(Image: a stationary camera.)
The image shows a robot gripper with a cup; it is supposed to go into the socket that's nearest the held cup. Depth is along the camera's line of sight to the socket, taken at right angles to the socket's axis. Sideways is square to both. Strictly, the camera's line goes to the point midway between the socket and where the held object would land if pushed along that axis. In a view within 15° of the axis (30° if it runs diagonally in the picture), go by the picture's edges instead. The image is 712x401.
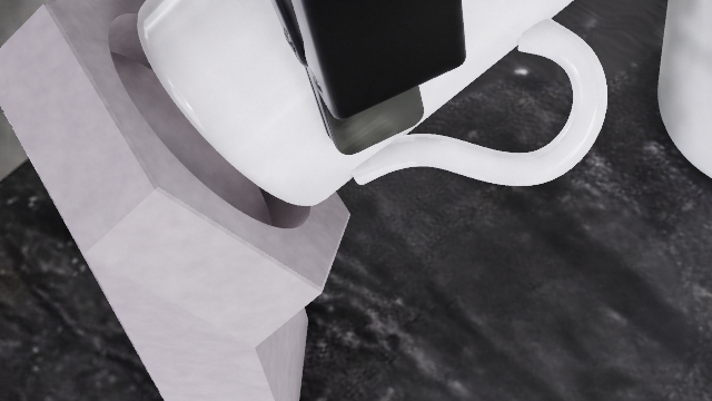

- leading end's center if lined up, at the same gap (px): (226, 107)
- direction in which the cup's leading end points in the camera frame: [-0.74, 0.62, 0.27]
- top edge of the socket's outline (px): (119, 15)
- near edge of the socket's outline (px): (174, 155)
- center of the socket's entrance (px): (214, 118)
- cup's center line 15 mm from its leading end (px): (272, 69)
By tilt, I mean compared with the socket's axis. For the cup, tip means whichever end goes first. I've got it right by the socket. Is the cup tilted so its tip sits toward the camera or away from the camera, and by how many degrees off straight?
Tip toward the camera, 3°
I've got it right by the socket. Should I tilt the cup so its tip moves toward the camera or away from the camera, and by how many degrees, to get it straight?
Tip away from the camera, 3°
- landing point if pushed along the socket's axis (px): (217, 118)
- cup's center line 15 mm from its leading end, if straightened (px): (271, 69)
